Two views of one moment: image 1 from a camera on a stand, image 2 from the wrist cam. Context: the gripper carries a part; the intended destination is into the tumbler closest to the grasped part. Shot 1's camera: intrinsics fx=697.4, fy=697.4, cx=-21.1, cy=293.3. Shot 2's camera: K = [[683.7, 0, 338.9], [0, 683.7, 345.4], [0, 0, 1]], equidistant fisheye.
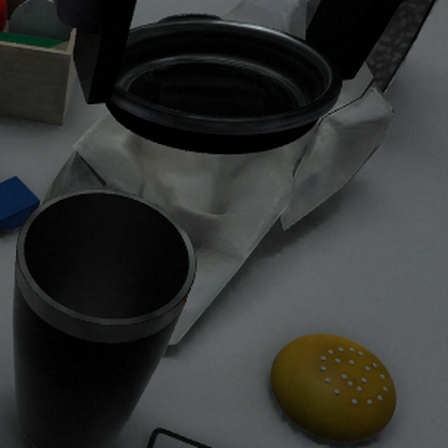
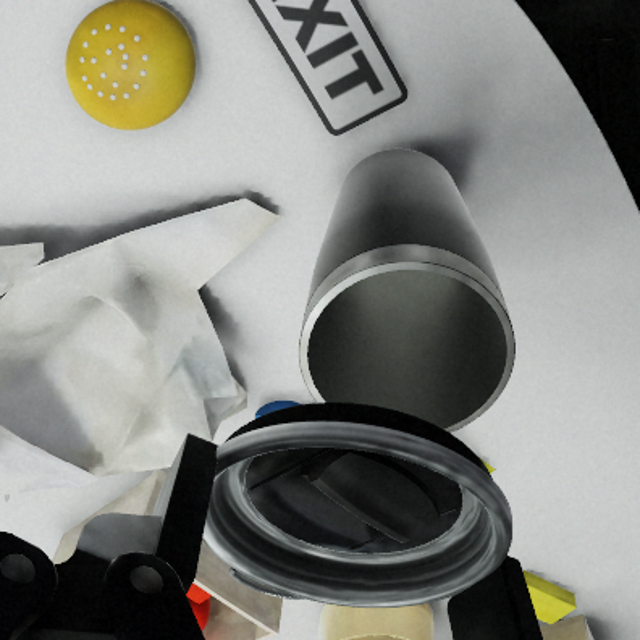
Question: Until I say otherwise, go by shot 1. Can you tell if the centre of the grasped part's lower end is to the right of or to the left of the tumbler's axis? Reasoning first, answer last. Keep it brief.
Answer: Leading end at (207, 101), tumbler at (105, 251)
Gap along the axis ≈ 74.6 mm
Pushed straight in, it lands at (157, 256)
Its miss has a component of 51.5 px to the right
Scale that way ≈ 2.58 px/mm
Offset = 51.5 / 2.58 = 20.0 mm
So: Right

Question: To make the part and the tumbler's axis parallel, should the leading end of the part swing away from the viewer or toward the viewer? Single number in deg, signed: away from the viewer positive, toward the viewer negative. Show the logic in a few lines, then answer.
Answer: If it were straight, the part would be seen about 54° from end-on
It's seen about 64° from end-on
Its back end leans 64 - 54 = 10° away from the viewer, so its leading end points toward the viewer
So: 10

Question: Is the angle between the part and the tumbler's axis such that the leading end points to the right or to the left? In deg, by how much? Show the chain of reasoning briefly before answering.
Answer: Leading end at (207, 101)
10 mm back along its center line: (213, 70)
If it were straight, that would be at (216, 73)
The difference has a component of 3.3 px to the left
At about 3.45 px/mm, that's 3.3 / 3.45 = 1.0 mm
Its back end leans asin(1.0 / 10) = 6° that way, so its leading end points to the right
So: 6° right
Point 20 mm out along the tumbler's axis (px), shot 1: (113, 217)
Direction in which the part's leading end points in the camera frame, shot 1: [0.04, 0.74, 0.67]
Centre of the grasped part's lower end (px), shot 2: (353, 494)
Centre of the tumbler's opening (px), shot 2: (407, 359)
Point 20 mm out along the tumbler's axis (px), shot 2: (409, 396)
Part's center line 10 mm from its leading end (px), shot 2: (348, 531)
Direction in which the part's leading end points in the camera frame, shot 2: [0.13, -0.68, 0.72]
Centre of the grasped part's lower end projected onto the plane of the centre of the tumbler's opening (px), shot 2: (361, 321)

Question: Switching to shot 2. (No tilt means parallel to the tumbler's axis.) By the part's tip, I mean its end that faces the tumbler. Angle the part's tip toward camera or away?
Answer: away
